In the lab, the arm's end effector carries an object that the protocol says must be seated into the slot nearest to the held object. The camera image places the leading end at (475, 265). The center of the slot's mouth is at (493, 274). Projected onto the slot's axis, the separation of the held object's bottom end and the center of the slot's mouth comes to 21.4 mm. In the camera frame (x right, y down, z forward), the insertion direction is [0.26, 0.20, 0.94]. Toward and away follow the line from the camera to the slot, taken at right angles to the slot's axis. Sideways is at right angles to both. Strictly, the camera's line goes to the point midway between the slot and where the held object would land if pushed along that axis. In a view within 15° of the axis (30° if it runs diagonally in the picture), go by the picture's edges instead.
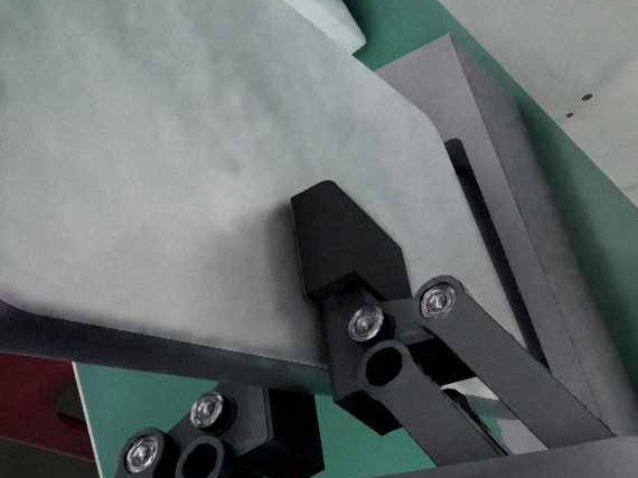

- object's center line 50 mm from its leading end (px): (387, 219)
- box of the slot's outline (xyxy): [427, 134, 566, 425]
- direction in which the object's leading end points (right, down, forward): [0.25, 0.20, 0.95]
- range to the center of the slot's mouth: 27.9 cm
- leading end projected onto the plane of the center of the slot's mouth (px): (505, 280)
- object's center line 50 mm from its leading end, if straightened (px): (385, 219)
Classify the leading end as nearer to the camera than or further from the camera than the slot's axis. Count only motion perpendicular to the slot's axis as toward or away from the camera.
nearer
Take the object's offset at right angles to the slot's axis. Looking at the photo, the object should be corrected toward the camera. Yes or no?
No
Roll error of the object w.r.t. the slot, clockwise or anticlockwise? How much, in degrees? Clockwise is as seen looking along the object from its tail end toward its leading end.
anticlockwise, 1 degree
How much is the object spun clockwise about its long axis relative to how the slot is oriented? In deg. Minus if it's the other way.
-1
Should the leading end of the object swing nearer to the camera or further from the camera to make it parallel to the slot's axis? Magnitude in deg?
nearer, 1 degree
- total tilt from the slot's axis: 1 degree
